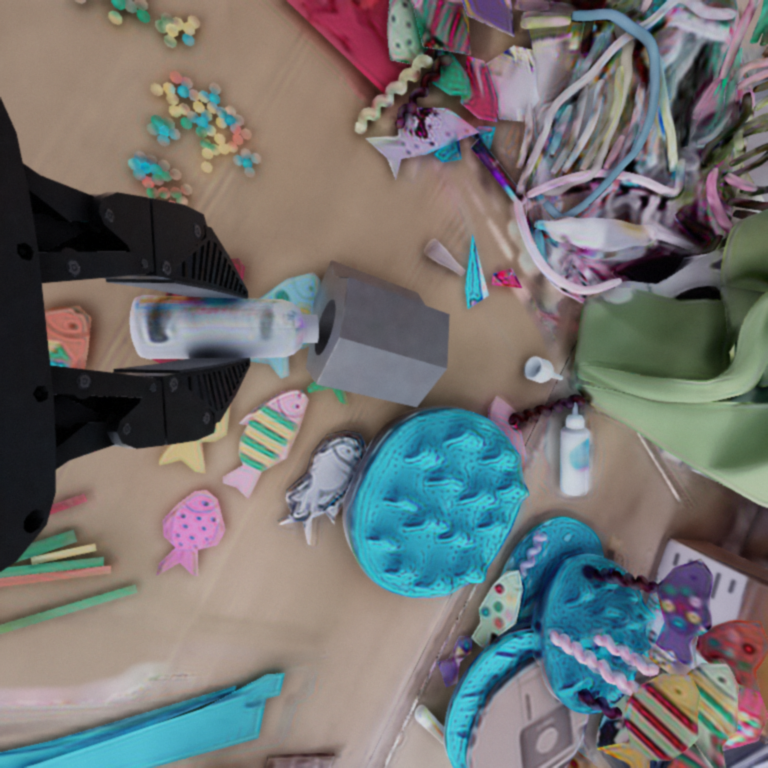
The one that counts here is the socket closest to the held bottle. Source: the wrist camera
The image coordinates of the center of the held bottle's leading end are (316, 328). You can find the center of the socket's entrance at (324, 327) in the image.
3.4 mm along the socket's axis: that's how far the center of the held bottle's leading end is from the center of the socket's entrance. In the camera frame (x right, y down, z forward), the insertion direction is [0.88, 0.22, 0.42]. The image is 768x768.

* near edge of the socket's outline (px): (332, 329)
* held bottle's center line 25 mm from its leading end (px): (270, 328)
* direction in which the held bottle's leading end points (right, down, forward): [0.95, -0.04, 0.30]
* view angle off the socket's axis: 75.9°
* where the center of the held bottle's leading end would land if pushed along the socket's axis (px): (322, 330)
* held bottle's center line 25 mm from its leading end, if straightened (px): (271, 315)
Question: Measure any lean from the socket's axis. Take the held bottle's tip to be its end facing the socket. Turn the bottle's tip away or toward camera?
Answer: away
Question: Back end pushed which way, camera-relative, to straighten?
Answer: Toward the camera.
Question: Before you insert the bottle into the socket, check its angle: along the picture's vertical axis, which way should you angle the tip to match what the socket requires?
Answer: Down
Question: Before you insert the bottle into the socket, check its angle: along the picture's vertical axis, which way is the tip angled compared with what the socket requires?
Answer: Up
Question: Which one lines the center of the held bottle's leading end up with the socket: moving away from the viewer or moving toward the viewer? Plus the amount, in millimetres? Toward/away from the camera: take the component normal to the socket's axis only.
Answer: Hard to tell from this view: probably between 5.0 mm toward and 5.0 mm away. A closer look or another angle would help.
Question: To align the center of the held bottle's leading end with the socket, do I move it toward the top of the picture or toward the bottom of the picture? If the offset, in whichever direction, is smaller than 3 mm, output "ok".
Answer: ok
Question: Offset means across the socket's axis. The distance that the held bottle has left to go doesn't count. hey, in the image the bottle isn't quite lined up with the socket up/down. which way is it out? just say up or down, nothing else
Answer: down
